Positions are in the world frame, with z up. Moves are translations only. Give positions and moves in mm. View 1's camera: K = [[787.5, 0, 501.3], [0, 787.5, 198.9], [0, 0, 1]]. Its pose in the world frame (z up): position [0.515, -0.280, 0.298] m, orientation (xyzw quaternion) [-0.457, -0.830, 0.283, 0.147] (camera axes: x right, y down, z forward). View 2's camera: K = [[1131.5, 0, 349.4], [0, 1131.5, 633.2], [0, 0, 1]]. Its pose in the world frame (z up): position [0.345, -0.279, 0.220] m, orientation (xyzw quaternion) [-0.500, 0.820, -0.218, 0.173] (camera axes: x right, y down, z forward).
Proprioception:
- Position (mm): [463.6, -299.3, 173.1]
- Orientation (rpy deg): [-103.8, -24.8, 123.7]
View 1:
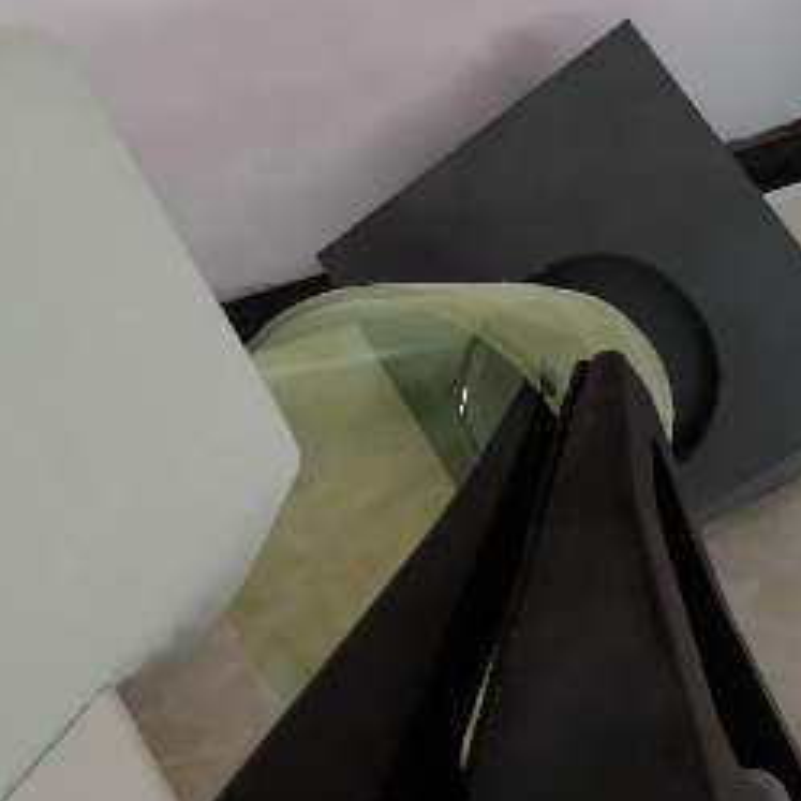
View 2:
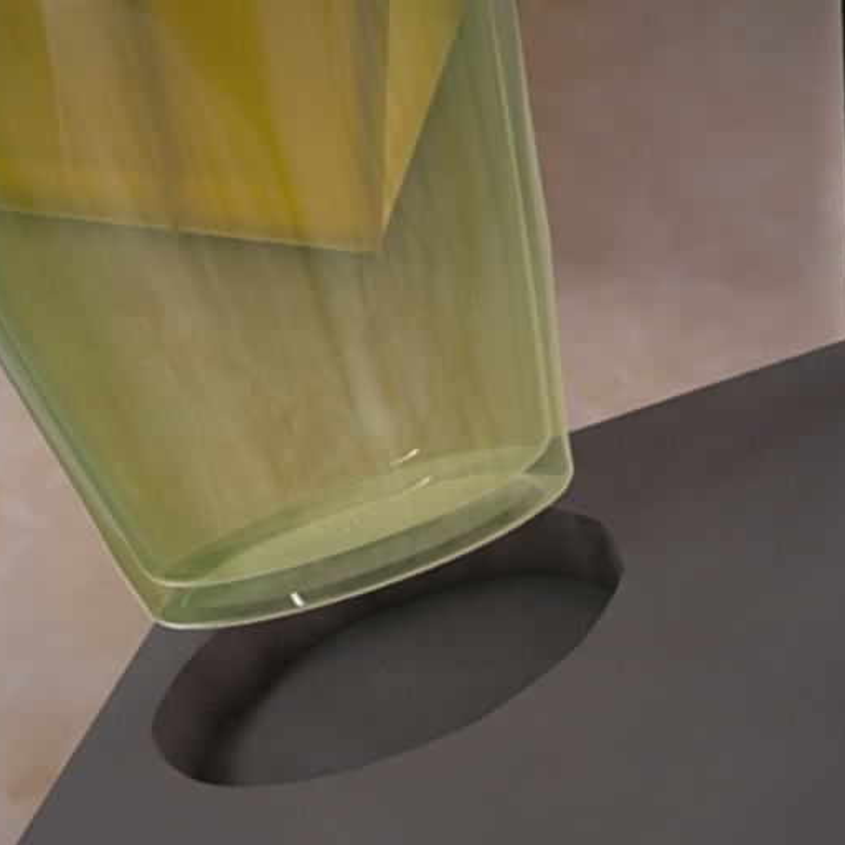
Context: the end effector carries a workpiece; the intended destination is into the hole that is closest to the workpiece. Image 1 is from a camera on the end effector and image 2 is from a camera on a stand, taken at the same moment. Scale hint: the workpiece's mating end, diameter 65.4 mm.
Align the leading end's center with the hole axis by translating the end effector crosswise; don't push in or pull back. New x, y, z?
[455.2, -294.8, 178.8]
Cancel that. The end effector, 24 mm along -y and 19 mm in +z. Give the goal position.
[463.6, -323.3, 192.1]
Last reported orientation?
[-103.8, -24.8, 123.7]
